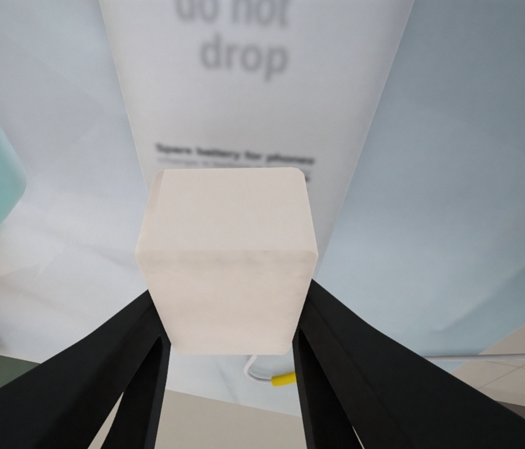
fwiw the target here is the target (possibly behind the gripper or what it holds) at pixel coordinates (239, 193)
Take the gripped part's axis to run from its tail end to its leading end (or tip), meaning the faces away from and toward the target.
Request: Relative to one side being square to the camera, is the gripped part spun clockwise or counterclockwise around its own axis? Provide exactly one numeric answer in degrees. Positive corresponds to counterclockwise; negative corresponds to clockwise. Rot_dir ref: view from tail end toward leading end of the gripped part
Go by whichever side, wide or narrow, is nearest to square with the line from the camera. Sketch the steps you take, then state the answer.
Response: Across its leading end, its midline runs from [168, 240] to [291, 239]
Square to the camera, that would run from [168, 238] to [290, 241]
So it's rolled about 3° counterclockwise
Answer: 3
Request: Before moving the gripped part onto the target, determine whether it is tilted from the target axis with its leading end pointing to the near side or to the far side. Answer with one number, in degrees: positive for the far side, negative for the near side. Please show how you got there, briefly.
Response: Leading end at [229, 240]
20 mm back along its center line: [227, 307]
If it were straight, that would be at [214, 304]
The difference has a component of 1.5 px to the far side
At about 2.05 px/mm, that's 1.5 / 2.05 = 0.7 mm
Its tail end leans asin(0.7 / 20) = 2° that way, so its leading end points to the near side
Answer: -2
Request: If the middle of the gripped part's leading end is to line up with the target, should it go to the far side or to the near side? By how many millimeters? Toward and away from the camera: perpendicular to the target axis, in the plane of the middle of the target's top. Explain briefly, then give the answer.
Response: Leading end at [229, 240], target at [239, 193]
Gap along the axis ≈ 20.0 mm
Pushed straight on, it lands at [240, 191]
Its miss has a component of 1.3 px to the near side
Scale that way ≈ 2.35 px/mm
Offset = 1.3 / 2.35 = 0.6 mm
Answer: 0.6 mm to the far side
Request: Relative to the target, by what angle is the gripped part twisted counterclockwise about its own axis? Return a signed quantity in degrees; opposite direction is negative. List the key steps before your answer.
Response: Across its leading end, its midline runs from [168, 240] to [291, 239]
Matched to the target, that would run from [168, 239] to [290, 240]
So it's rolled about 2° counterclockwise
Answer: 2
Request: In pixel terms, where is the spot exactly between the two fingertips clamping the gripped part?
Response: [230, 293]
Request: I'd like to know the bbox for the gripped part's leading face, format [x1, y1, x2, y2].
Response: [147, 163, 305, 287]
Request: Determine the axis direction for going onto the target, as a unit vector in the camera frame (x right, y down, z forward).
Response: [0.18, -0.73, 0.67]
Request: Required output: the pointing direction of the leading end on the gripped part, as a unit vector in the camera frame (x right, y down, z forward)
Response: [0.03, -0.77, 0.63]
